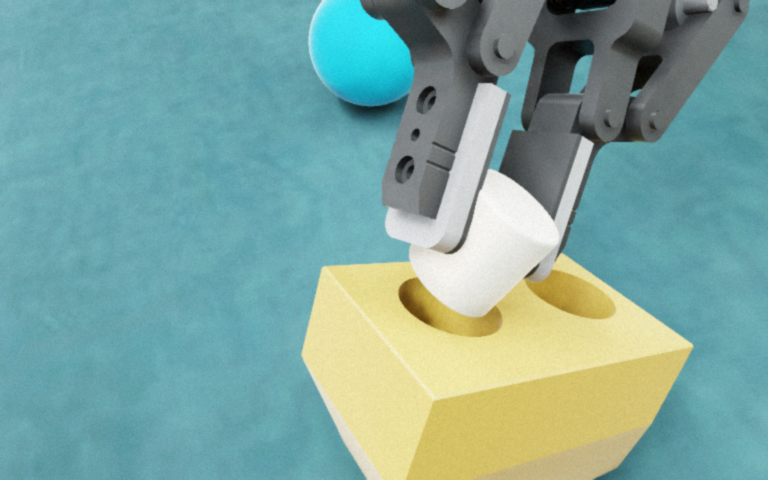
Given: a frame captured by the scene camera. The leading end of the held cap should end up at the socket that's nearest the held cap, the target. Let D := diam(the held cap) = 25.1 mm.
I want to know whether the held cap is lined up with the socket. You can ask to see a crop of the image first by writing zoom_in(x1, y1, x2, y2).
zoom_in(260, 140, 570, 450)
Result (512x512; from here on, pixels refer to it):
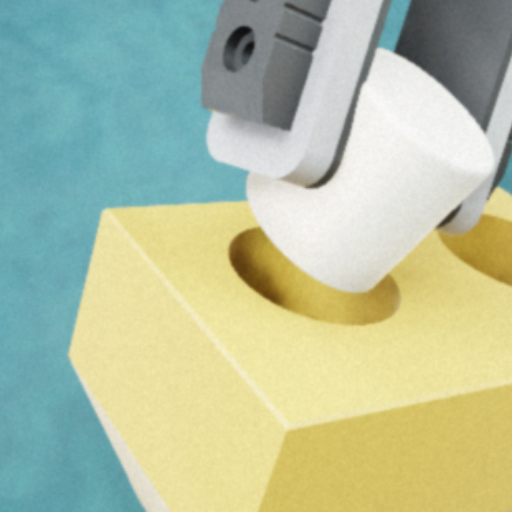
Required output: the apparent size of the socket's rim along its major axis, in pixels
180
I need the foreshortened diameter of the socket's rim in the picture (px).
84
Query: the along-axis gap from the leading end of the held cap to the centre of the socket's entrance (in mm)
9.5
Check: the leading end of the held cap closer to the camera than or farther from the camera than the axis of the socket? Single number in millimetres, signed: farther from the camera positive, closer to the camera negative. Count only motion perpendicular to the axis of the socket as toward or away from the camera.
-4.5
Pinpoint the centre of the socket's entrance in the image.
(314, 272)
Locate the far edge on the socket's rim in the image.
(326, 235)
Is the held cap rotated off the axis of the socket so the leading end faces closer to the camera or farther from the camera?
farther
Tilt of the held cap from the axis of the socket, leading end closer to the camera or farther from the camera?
farther
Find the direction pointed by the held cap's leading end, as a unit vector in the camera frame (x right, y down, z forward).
[-0.56, 0.68, 0.47]
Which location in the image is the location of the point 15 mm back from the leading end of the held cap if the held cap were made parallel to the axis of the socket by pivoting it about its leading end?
(342, 138)
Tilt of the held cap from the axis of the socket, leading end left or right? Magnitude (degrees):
22° left
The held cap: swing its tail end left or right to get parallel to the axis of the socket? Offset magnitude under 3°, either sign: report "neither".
left
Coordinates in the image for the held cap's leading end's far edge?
(327, 192)
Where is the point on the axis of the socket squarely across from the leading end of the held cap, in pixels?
(332, 220)
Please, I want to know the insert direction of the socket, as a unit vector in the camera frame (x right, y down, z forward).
[-0.24, 0.88, 0.41]
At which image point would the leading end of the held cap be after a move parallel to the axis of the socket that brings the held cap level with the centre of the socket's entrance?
(295, 279)
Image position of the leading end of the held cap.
(313, 227)
